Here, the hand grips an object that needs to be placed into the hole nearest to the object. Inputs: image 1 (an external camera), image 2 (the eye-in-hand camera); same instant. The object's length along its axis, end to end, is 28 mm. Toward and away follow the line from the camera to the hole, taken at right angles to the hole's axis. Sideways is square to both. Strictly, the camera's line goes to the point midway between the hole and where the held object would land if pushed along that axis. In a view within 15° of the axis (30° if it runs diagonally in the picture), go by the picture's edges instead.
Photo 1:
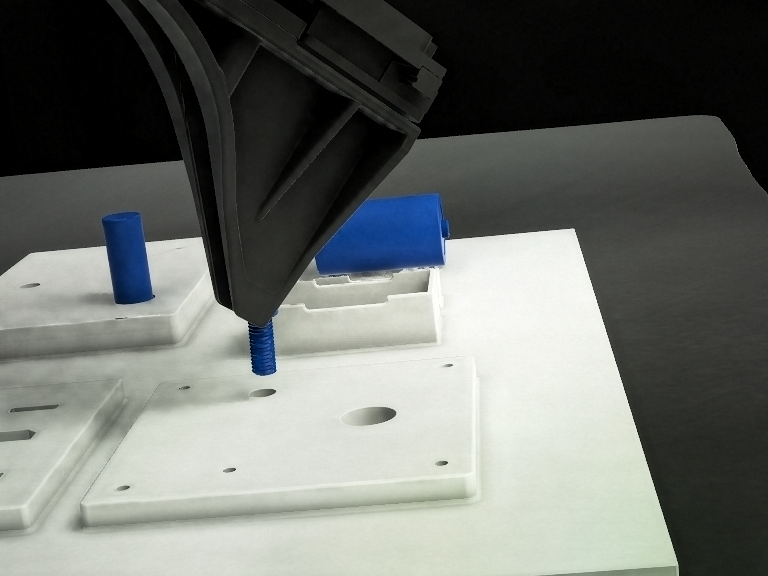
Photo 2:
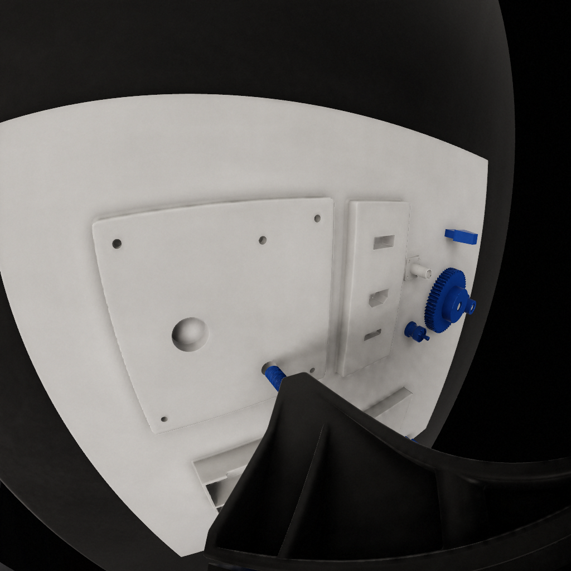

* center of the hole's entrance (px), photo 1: (262, 392)
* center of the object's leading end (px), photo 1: (264, 371)
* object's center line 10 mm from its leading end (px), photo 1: (261, 342)
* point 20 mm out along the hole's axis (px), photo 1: (254, 335)
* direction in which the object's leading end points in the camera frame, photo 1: [0.05, 0.94, 0.34]
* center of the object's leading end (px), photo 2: (272, 372)
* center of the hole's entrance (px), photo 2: (269, 368)
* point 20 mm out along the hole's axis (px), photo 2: (287, 389)
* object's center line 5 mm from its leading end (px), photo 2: (276, 376)
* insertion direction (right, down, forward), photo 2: [-0.49, -0.31, 0.81]
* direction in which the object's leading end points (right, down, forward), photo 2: [-0.43, -0.22, 0.87]
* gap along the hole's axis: 9 mm
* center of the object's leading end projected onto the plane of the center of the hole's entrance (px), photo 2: (264, 363)
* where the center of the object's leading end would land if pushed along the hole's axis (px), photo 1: (267, 396)
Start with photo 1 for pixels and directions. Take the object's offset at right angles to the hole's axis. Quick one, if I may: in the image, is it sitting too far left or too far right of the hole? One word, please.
right
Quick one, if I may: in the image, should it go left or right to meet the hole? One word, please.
left
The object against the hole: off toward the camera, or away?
toward the camera
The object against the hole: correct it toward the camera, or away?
away
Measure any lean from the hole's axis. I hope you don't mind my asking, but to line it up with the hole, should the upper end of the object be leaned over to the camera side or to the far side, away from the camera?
Far side
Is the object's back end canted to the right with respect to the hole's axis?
yes
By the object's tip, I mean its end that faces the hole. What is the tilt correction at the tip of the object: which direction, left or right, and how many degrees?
Right, 2.5°
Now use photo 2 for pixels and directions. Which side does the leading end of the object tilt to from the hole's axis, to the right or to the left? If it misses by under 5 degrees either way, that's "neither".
neither
